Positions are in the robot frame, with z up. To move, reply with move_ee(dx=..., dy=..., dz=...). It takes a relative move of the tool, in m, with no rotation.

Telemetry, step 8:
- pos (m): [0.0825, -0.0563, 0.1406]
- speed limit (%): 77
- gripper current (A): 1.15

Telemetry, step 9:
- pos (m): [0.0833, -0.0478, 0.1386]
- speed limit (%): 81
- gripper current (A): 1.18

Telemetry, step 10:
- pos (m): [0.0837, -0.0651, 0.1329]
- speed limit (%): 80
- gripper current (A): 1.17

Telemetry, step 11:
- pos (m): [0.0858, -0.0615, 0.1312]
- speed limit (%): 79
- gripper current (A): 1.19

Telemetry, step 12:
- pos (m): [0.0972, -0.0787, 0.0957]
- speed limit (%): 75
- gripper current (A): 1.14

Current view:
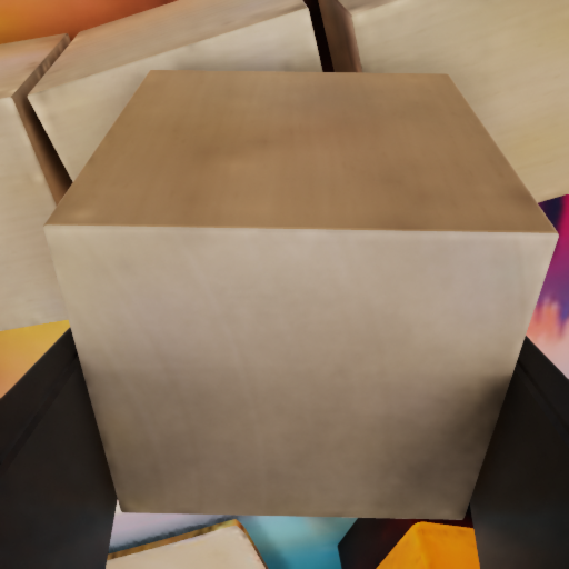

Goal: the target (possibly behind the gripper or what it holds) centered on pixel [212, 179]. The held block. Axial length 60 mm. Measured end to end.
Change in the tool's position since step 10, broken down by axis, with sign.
[0.0135, -0.0136, -0.0372]
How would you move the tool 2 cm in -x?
move_ee(dx=-0.0200, dy=0.0000, dz=0.0000)
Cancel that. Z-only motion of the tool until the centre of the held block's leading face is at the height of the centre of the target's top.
move_ee(dx=0.0000, dy=0.0000, dz=-0.0073)
